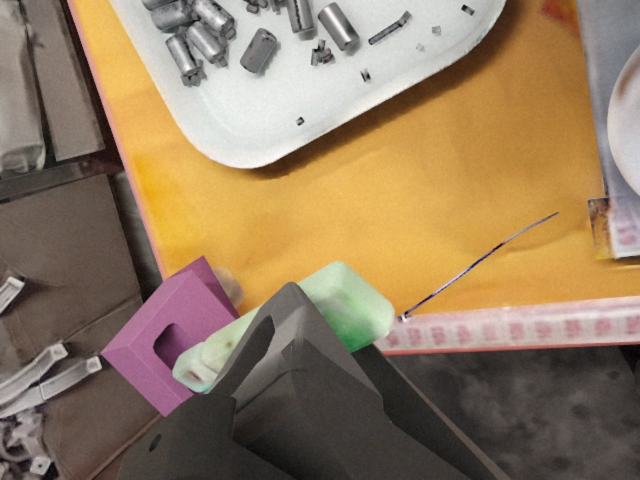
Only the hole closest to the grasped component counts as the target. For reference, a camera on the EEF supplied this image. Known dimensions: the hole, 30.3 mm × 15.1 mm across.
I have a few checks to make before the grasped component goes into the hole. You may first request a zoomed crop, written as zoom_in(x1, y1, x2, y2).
zoom_in(110, 100, 490, 480)
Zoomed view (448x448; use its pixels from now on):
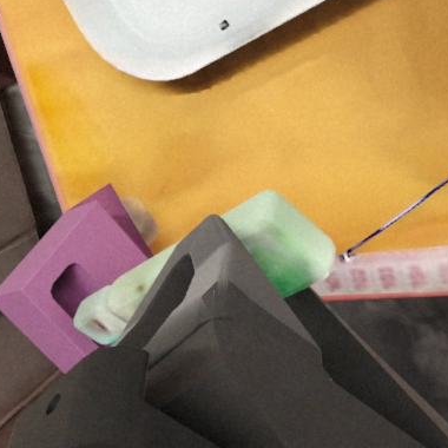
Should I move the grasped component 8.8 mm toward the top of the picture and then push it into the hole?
No. Tilt the grasped component's back end 11° toward the bottom of the picture, pivoting on its leading end. Twist it 9° clockwise, as seen from its back end. Then make that move, and slide it straight in.
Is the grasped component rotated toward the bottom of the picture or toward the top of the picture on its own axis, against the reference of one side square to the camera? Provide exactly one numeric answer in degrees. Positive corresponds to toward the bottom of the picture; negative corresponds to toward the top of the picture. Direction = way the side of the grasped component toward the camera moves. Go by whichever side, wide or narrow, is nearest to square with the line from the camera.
+35
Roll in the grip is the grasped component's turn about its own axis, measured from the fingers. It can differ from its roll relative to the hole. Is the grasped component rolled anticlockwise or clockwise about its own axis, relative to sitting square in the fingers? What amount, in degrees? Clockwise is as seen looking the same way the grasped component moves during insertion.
0°
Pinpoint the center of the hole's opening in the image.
(91, 307)
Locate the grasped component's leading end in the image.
(105, 333)
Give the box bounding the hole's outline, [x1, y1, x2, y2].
[45, 257, 133, 357]
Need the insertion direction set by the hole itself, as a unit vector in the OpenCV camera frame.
[-0.72, 0.25, 0.65]
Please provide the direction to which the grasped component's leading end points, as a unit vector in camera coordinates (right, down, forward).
[-0.69, 0.44, 0.58]
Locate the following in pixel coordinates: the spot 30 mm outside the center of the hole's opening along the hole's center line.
(150, 295)
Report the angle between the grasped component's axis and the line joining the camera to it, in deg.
38°
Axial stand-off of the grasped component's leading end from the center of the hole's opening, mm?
6.7 mm
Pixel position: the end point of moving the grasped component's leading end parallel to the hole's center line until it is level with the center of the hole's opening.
(93, 335)
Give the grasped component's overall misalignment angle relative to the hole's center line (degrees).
12°
